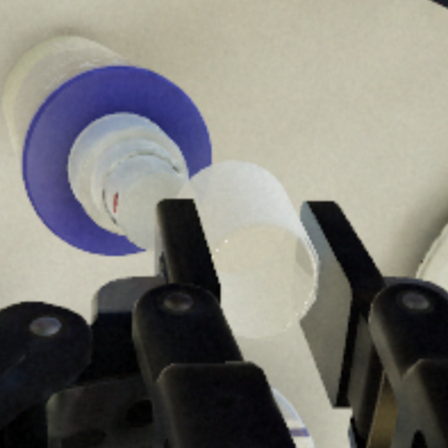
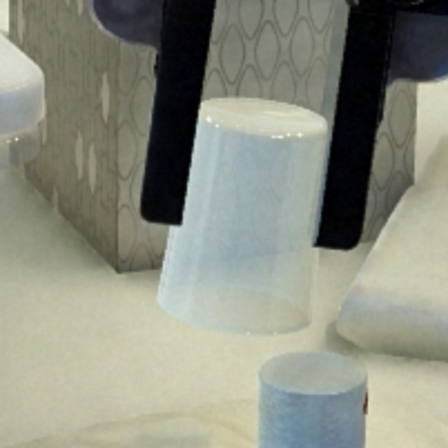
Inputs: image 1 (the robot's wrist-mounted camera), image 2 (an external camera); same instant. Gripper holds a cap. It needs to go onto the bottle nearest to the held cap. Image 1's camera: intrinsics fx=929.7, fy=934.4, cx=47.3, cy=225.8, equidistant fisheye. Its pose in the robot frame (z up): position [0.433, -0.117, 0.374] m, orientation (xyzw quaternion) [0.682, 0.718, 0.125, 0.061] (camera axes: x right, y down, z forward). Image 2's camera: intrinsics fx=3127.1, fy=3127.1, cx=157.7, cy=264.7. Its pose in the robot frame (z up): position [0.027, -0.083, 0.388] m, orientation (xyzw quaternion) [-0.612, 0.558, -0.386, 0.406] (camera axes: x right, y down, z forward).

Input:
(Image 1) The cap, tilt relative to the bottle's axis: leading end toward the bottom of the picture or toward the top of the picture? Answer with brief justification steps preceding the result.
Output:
Leading end at (231, 220)
30 mm back along its center line: (259, 279)
If it were straight, that would be at (278, 265)
The difference has a component of 13.5 px toward the bottom of the picture
At about 5.62 px/mm, that's 13.5 / 5.62 = 2.4 mm
Its tail end leans asin(2.4 / 30) = 5° that way, so its leading end points toward the top of the picture
Answer: Up
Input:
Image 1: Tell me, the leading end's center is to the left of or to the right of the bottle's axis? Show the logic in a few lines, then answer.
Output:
Leading end at (231, 220), bottle at (159, 212)
Gap along the axis ≈ 10.5 mm
Pushed straight on, it lands at (218, 207)
Its miss has a component of 58.6 px to the right
Scale that way ≈ 4.62 px/mm
Offset = 58.6 / 4.62 = 12.7 mm
Answer: Right
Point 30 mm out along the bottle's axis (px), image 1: (192, 254)
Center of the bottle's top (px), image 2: (313, 370)
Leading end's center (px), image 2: (234, 309)
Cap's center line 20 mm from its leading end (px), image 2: (252, 187)
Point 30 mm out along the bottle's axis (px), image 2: (320, 192)
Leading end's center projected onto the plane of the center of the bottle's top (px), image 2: (232, 371)
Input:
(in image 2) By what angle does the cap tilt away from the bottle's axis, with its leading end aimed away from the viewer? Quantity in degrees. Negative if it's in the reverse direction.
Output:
-5
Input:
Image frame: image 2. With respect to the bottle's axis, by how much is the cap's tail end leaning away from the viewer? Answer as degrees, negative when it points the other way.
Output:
+5
